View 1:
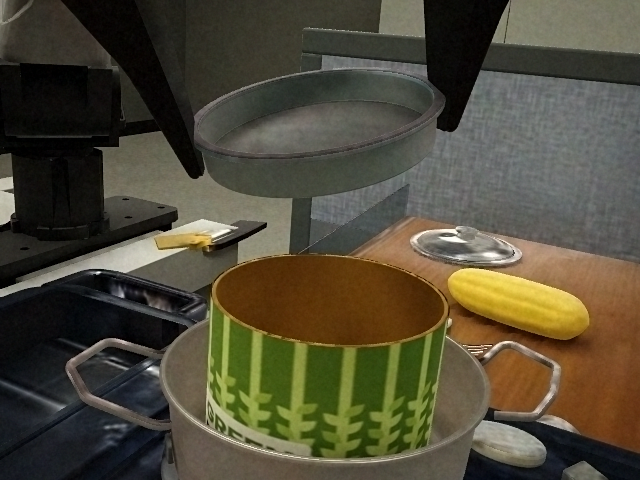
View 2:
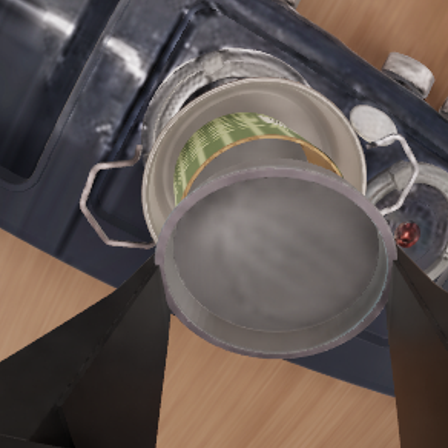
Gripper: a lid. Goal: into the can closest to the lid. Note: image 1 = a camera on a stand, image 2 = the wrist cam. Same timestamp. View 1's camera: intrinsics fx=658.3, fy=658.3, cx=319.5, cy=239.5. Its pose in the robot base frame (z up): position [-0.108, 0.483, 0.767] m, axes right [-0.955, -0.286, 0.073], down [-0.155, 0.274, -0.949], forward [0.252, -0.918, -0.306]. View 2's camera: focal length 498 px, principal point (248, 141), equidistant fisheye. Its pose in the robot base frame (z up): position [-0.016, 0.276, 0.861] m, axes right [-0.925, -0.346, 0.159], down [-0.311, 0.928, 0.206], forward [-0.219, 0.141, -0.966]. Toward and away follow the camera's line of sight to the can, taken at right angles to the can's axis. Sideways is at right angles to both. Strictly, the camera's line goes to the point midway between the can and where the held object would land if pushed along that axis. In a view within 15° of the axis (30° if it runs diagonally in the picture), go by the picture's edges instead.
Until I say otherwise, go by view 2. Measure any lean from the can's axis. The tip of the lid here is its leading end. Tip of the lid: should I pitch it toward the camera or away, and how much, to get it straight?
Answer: Away, 5°
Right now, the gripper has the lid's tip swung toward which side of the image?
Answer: Right
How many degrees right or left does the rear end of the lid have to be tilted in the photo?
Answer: 16° right.
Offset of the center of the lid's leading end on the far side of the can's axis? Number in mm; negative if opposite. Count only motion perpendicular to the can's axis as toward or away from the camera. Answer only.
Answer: -7.3
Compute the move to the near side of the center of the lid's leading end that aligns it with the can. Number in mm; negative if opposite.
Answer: -7.3
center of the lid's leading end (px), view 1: (320, 146)
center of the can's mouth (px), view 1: (330, 292)
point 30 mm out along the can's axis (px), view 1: (339, 183)
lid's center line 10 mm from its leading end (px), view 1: (314, 109)
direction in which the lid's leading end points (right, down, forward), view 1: [0.13, 0.86, 0.50]
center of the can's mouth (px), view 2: (267, 222)
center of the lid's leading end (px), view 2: (275, 253)
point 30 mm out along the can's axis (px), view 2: (286, 258)
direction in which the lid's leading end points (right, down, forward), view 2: [0.06, -0.39, 0.92]
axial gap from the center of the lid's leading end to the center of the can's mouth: 38.0 mm
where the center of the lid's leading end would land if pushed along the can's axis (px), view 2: (252, 208)
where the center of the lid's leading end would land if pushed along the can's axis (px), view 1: (310, 284)
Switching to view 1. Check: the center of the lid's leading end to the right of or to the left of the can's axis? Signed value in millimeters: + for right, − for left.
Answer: -5.7
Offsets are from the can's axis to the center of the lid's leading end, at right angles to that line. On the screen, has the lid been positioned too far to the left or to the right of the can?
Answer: It has been positioned too far to the left.
